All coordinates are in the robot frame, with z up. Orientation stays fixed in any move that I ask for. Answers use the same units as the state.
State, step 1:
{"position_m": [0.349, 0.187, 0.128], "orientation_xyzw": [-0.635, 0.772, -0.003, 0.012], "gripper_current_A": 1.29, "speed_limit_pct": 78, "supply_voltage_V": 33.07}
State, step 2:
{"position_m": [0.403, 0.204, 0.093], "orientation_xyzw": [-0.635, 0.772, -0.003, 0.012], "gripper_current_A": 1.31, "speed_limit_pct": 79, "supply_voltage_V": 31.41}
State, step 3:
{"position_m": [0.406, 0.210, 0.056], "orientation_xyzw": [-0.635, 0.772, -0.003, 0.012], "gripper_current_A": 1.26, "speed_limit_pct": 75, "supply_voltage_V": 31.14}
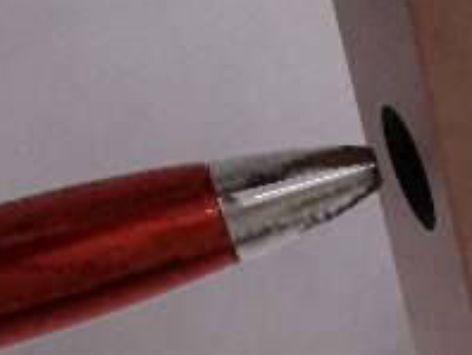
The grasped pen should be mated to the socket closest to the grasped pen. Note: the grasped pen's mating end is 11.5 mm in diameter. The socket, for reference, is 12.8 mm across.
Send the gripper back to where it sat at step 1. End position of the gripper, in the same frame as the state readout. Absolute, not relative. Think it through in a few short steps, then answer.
Now at [0.406, 0.210, 0.056]
Move by [-0.057, -0.023, 0.072]
x: 0.406 - 0.057 = 0.349
y: 0.210 - 0.023 = 0.187
z: 0.056 + 0.072 = 0.128
So: [0.349, 0.187, 0.128]
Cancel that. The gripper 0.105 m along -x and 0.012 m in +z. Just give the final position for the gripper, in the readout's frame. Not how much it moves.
[0.301, 0.210, 0.068]
